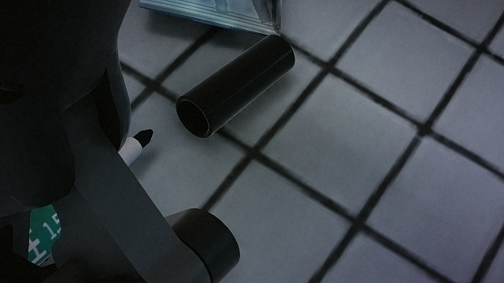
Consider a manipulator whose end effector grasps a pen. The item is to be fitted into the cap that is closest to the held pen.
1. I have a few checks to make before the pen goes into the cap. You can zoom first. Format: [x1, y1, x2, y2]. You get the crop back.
[100, 70, 240, 210]
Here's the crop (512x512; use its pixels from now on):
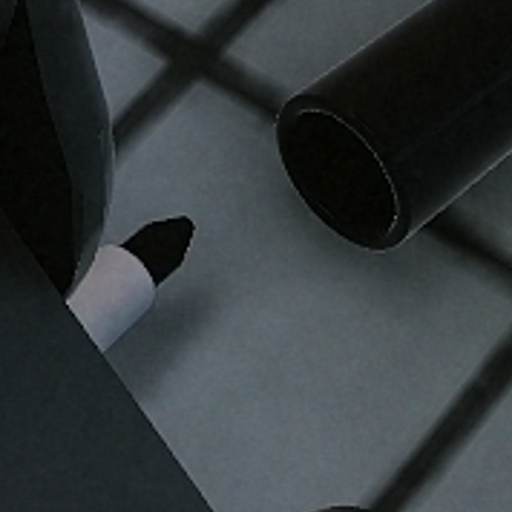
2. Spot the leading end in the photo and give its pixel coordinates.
x=187, y=224
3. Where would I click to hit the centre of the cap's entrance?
x=339, y=175
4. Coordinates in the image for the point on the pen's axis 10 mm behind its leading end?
x=104, y=295
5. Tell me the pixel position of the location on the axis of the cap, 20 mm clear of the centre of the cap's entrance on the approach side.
x=166, y=307
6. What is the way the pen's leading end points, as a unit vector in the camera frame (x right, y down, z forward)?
[0.59, -0.57, 0.58]
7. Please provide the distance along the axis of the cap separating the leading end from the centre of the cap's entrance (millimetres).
13.1
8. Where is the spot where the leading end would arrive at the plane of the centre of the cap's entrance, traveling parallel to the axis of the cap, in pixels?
x=299, y=140
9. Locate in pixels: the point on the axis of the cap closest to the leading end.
x=227, y=260
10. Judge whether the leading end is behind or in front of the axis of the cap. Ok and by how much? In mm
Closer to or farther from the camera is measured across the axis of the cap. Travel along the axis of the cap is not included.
1.7 mm behind
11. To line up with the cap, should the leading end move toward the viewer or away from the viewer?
Toward
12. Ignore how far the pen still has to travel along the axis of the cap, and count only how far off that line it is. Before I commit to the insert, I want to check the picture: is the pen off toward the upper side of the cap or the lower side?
It's off toward the upper side in the picture.
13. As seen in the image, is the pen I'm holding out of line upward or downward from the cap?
upward
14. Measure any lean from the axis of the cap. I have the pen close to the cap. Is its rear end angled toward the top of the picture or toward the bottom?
Bottom
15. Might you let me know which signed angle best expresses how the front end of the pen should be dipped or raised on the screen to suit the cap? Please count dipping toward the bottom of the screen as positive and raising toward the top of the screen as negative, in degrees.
+3°
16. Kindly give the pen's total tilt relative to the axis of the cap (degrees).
4
